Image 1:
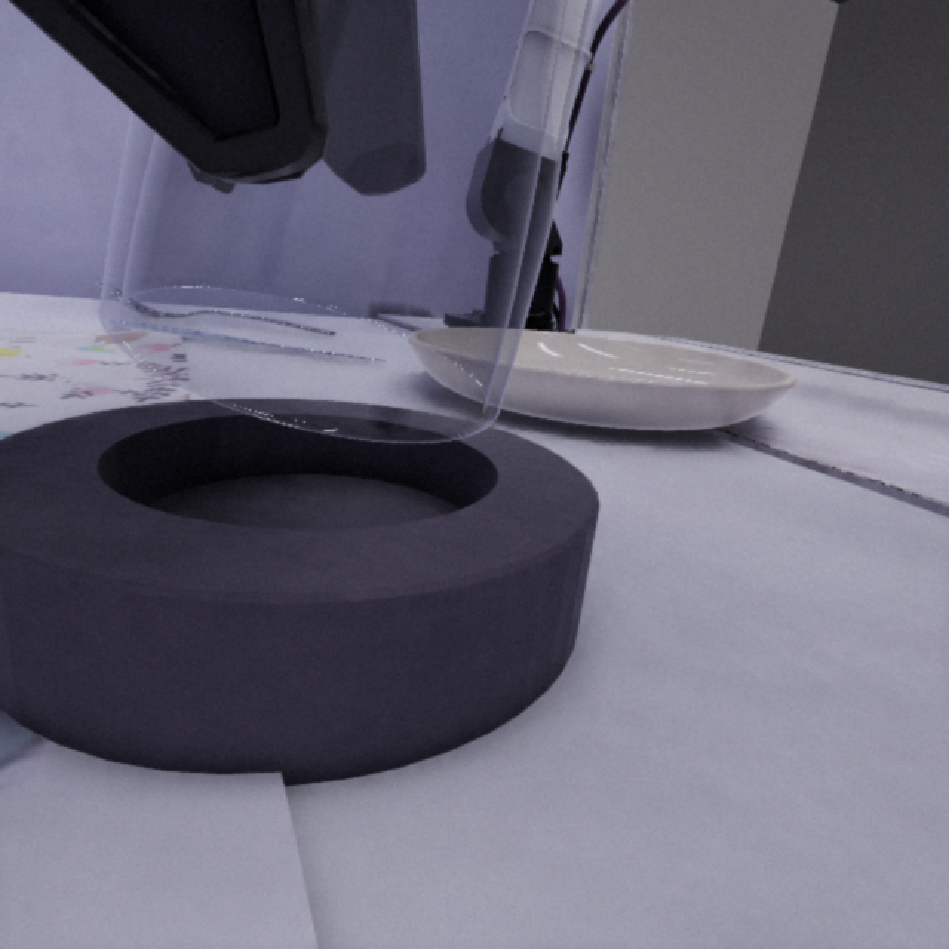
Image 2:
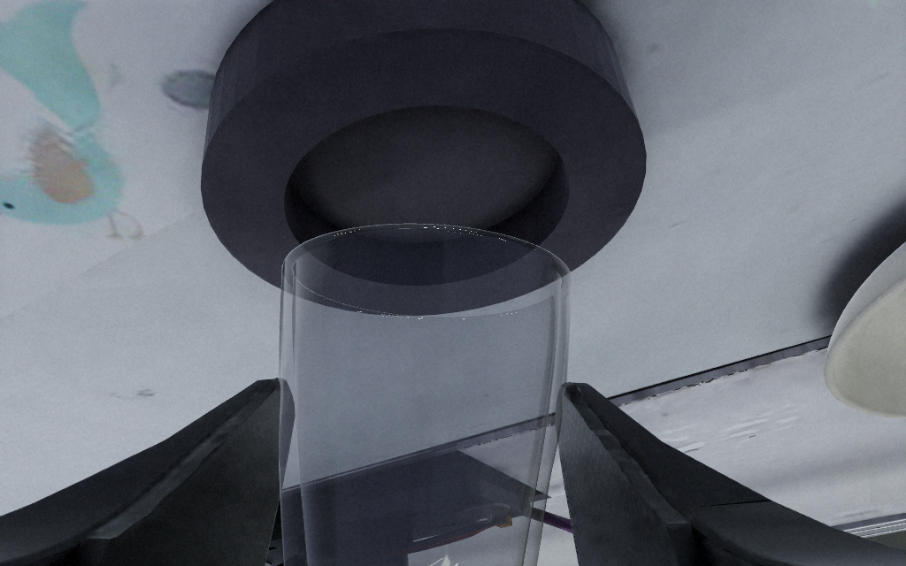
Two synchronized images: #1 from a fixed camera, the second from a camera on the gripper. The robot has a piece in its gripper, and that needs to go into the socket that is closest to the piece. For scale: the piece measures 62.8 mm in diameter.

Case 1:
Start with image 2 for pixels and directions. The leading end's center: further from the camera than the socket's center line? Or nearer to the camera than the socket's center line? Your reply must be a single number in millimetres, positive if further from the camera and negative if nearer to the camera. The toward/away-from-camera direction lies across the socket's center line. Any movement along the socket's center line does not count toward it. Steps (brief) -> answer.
Image 2: leading end at [428, 278], socket at [428, 210]
Image 1: leading end at [319, 354], socket at [314, 456]
Let g be the gap along the axis, d the offset away from image 2's camera, and s the offset to the right in image 2
s ≈ -1.6 mm
In image 2 it looks 15.0 mm out along the axis: 0.79 g + 0.61 d = 15.0
In image 1 it looks 0.4 mm across the axis (right is positive): 0.96 d + 0.29 s = 0.4
Solving: g = 18.3 mm, d = 0.9 mm
Answer: 0.9

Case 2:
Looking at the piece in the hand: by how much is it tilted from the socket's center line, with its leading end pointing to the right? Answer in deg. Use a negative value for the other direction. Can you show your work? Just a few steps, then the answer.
Leading end at [428, 278]
50 mm back along its center line: [417, 517]
If it were straight, that would be at [448, 507]
The difference has a component of 33.0 px to the left
At about 5.25 px/mm, that's 33.0 / 5.25 = 6.3 mm
Its back end leans asin(6.3 / 50) = 7° that way, so its leading end points to the right
Answer: 7

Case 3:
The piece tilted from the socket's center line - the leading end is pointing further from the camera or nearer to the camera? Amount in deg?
13 degrees nearer

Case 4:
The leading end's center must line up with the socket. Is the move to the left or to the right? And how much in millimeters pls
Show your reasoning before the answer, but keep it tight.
Leading end at [428, 278], socket at [428, 210]
Gap along the axis ≈ 18.2 mm
Pushed straight in, it lands at [422, 213]
Its miss has a component of 6.7 px to the left
Scale that way ≈ 4.29 px/mm
Offset = 6.7 / 4.29 = 1.6 mm
Answer: 1.6 mm right
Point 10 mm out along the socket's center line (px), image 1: [315, 400]
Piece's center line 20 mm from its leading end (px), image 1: [347, 231]
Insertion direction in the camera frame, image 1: [-0.10, 0.95, 0.30]
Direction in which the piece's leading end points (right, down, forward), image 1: [-0.32, 0.85, 0.41]
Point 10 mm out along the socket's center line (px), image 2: [432, 245]
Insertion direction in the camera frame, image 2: [-0.09, -0.84, 0.53]
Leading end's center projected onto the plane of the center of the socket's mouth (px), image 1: [316, 459]
